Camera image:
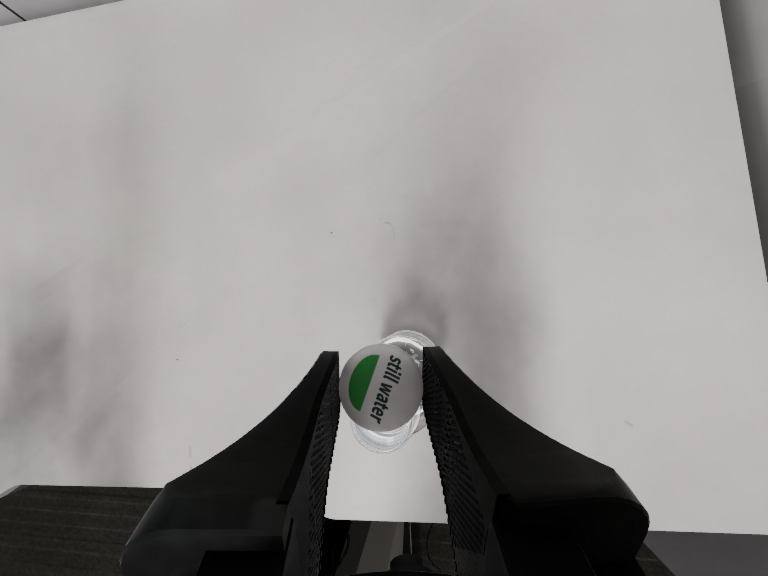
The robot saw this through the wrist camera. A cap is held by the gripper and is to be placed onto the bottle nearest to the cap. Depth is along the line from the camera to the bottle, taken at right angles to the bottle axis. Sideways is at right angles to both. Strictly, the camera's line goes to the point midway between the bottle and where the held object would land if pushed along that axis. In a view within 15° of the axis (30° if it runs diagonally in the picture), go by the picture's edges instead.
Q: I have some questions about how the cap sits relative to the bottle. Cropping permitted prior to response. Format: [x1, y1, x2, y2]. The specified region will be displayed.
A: [270, 270, 510, 510]
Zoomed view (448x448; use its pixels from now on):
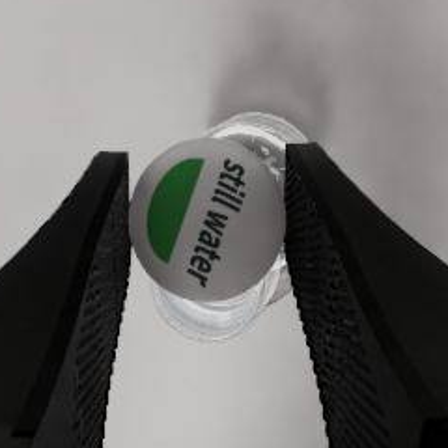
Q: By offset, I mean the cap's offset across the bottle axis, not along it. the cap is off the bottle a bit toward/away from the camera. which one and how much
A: toward, 15 mm
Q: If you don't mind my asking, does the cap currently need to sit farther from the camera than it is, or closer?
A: farther
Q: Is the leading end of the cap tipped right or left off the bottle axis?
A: Left
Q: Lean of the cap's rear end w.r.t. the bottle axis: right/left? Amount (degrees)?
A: Right, 5°
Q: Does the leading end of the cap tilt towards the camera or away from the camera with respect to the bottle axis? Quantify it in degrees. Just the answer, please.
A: Away, 9°
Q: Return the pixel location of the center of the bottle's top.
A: x=205, y=284
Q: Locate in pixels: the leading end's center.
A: x=207, y=211
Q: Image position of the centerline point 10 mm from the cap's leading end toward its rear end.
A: x=207, y=217
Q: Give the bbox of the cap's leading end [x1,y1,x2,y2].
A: [134, 137, 281, 289]
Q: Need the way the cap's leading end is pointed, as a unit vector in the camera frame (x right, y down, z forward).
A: [-0.01, 0.18, 0.98]
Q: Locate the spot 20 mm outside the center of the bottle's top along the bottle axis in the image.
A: x=189, y=319
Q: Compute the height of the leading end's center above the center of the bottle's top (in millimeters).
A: 7 mm
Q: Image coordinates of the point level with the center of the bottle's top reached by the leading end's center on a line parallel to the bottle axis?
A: x=211, y=205
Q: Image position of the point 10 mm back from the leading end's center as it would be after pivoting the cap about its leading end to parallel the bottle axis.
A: x=199, y=222
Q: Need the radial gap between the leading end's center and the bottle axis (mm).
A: 17 mm
